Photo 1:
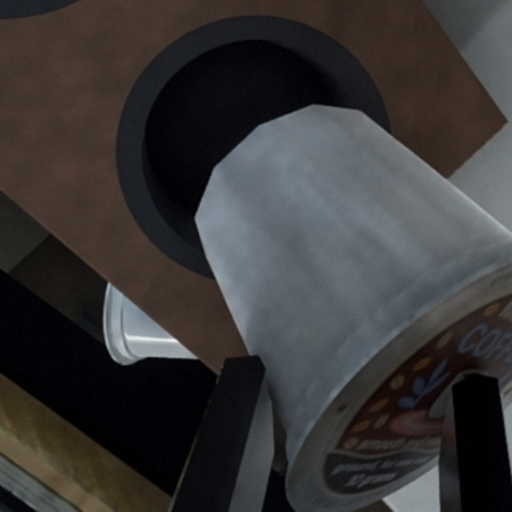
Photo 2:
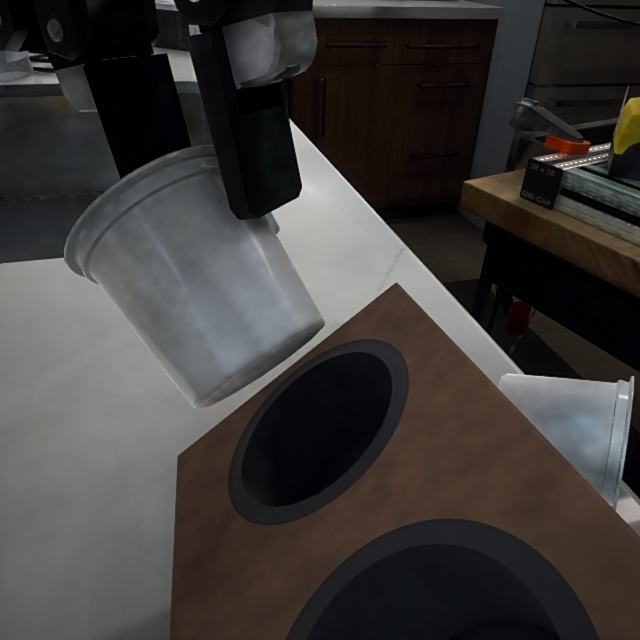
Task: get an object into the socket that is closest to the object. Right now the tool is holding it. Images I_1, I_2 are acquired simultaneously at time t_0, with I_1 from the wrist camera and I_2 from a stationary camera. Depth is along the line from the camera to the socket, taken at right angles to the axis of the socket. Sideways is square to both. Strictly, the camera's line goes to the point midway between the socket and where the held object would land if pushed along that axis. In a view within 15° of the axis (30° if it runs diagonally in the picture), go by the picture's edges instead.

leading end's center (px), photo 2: [263, 366]
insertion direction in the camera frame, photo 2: [0.60, 0.68, 0.43]
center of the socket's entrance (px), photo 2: [313, 422]
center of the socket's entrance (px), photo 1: [263, 155]
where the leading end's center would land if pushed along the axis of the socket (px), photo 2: [309, 412]
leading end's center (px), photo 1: [295, 191]
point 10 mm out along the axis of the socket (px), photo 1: [271, 165]
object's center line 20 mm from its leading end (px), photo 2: [217, 298]

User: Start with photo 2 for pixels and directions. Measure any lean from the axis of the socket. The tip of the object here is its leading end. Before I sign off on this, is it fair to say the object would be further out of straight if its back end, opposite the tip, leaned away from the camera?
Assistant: Yes

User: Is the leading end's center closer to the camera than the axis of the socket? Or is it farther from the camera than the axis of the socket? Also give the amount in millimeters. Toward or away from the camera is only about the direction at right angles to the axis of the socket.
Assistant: 4 mm farther

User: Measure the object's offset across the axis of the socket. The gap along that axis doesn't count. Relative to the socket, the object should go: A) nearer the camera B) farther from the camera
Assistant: A
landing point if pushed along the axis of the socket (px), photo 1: [278, 171]
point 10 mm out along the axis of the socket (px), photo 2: [287, 397]
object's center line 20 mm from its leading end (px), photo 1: [354, 267]

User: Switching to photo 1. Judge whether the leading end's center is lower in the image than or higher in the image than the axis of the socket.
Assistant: lower

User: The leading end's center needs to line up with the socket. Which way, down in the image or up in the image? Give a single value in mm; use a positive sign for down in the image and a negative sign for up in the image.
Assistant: -3

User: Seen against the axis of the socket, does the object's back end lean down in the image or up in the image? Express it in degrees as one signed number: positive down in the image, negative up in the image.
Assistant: 27

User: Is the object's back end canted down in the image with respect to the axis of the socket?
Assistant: yes
